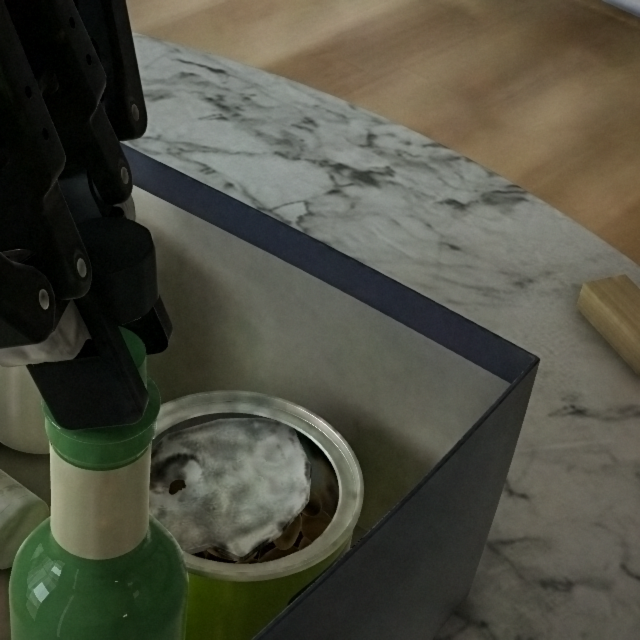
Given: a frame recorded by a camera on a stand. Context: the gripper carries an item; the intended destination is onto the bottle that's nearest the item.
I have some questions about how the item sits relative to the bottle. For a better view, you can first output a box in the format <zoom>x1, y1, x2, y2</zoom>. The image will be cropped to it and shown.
<zoom>0, 160, 240, 400</zoom>
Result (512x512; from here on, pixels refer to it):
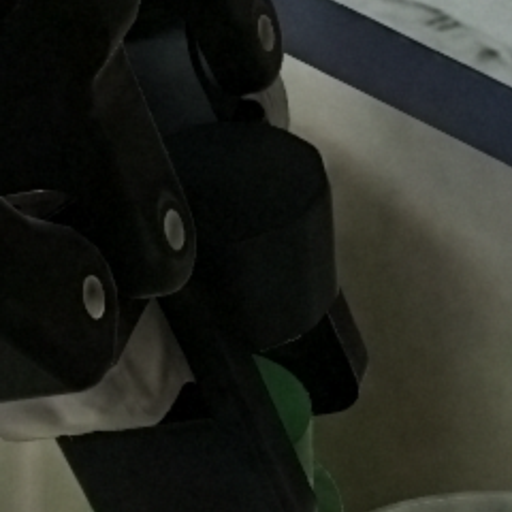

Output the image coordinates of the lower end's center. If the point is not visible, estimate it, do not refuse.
(231, 293)

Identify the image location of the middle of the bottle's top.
(218, 407)

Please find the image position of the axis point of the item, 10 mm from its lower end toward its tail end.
(222, 216)

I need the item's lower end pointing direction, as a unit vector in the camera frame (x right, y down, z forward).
[-0.01, 0.78, 0.62]

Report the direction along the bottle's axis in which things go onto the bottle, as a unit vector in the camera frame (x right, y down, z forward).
[-0.11, 0.77, 0.63]

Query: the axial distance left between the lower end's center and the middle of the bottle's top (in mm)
14.6 mm

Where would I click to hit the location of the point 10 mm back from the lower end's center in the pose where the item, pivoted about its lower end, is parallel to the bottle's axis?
(232, 217)

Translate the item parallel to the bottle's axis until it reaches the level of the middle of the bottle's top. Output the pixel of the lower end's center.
(229, 399)

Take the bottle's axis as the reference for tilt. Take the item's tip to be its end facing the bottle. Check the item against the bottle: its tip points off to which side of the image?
Right

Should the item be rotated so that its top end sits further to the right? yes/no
yes

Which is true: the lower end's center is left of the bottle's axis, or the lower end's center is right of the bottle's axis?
Right

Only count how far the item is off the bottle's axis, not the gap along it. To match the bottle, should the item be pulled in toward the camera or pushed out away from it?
Pulled in

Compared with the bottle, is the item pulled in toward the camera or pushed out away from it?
Pushed out

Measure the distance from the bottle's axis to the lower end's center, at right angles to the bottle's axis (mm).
1.8 mm

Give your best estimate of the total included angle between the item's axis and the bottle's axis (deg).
6°
